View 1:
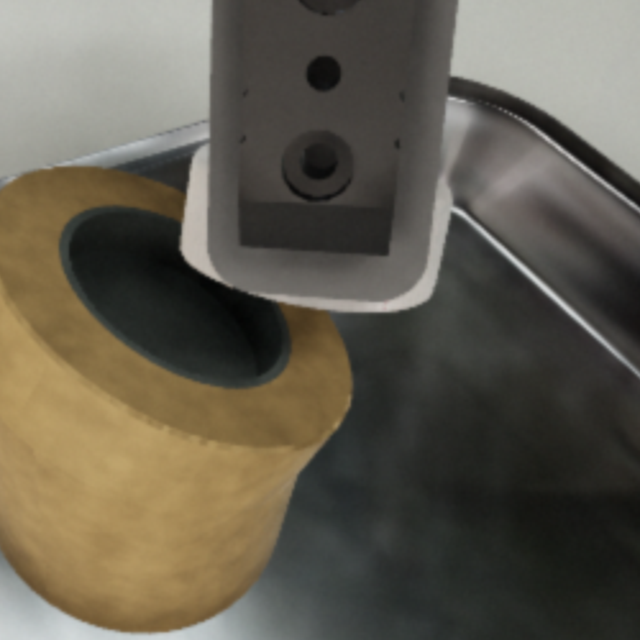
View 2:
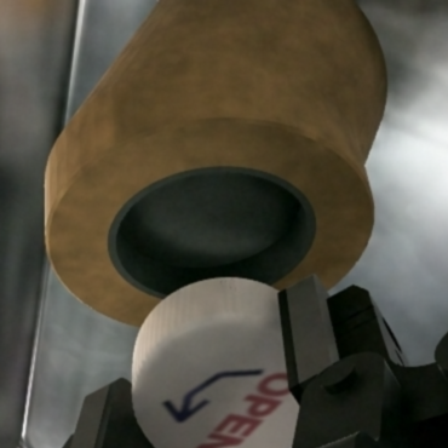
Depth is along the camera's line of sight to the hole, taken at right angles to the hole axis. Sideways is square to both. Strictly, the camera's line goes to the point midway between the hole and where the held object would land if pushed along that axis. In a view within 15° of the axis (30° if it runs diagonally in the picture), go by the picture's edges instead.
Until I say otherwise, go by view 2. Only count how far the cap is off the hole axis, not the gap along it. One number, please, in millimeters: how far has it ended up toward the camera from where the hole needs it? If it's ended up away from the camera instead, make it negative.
-13 mm
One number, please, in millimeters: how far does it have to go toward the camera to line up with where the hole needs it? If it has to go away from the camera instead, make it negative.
+13 mm
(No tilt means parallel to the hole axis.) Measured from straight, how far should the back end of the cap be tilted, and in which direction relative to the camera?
25°, away from the camera
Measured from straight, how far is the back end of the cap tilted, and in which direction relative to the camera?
25°, toward the camera
